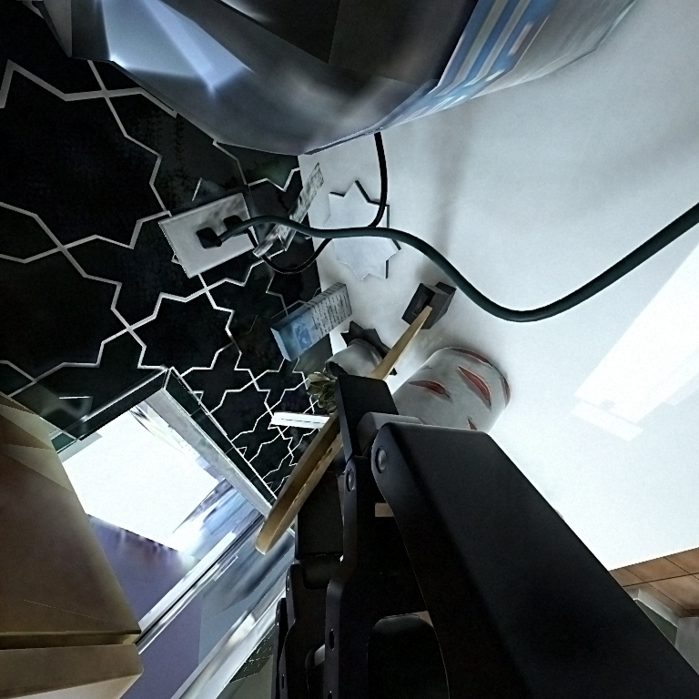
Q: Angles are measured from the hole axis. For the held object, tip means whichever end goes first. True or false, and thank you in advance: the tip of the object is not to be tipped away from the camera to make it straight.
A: True
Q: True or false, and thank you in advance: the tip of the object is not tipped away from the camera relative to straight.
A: False
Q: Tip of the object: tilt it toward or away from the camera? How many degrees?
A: Toward, 24°
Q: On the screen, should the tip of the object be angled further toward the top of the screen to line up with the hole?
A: No
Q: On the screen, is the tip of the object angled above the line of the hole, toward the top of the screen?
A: Yes
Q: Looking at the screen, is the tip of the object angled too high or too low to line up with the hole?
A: Too high
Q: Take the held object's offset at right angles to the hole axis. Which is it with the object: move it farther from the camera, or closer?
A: Move it farther from the camera, 12 mm.
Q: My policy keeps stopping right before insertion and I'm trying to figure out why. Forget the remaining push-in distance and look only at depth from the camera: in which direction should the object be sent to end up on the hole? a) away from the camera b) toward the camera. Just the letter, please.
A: a
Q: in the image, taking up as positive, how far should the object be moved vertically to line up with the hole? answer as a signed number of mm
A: +11 mm
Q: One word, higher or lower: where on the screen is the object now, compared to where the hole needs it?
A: lower
